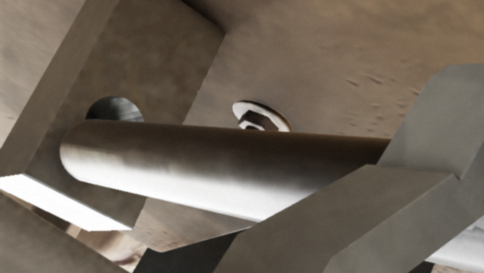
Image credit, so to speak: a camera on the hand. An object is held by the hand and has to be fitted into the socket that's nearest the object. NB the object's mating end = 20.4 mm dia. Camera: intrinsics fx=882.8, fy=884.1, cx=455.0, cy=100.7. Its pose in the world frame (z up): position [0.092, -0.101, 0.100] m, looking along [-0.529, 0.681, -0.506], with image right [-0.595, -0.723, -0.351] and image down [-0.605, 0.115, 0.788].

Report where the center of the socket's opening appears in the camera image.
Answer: (115, 126)

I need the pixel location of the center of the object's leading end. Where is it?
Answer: (92, 150)

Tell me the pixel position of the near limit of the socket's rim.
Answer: (85, 131)

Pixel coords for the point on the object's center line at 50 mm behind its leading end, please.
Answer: (154, 159)

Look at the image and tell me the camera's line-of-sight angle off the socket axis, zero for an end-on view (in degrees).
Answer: 26°

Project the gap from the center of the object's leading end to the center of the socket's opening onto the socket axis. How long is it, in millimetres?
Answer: 17.1 mm

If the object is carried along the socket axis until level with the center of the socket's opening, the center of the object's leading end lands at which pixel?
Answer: (69, 154)

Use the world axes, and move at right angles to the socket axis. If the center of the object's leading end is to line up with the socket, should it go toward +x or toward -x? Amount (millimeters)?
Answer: -x, 7.2 mm

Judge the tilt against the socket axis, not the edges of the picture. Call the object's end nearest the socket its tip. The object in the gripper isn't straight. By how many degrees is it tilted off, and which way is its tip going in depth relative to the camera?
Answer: 7°, tip away from the camera

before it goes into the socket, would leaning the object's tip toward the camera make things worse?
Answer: no

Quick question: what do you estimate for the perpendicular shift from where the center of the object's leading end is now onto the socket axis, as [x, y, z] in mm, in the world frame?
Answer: [-7.2, 0.0, -17.0]

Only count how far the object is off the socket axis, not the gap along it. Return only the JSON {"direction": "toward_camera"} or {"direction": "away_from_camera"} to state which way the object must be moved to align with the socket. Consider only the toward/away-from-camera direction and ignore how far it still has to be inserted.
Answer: {"direction": "away_from_camera"}

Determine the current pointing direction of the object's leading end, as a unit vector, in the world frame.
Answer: [-0.01, 0.99, -0.16]

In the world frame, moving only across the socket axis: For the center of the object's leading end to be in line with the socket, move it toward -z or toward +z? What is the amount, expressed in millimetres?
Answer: -z, 17.0 mm

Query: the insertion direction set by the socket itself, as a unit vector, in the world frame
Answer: [0.00, 1.00, 0.00]

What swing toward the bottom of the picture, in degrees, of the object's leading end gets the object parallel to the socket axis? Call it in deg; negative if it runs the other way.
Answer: 6

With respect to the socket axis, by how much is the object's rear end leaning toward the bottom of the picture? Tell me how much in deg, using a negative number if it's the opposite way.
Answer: 6

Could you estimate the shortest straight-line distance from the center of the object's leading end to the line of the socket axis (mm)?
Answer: 18.4 mm
